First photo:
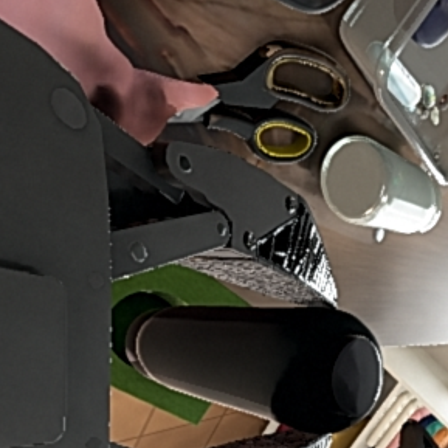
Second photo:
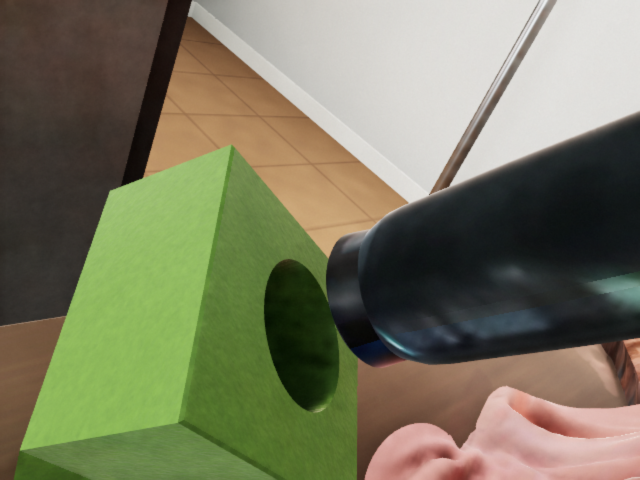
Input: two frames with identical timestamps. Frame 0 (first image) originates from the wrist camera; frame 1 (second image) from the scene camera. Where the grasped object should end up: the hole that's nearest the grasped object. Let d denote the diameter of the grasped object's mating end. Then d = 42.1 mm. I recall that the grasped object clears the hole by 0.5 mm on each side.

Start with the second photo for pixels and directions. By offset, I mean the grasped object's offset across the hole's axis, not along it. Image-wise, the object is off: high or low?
High
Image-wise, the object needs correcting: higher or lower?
Lower
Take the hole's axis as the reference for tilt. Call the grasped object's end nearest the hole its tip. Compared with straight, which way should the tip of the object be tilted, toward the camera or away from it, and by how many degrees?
Toward the camera, 11°
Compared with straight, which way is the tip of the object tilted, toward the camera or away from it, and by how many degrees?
Away from the camera, 11°
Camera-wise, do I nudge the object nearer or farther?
nearer
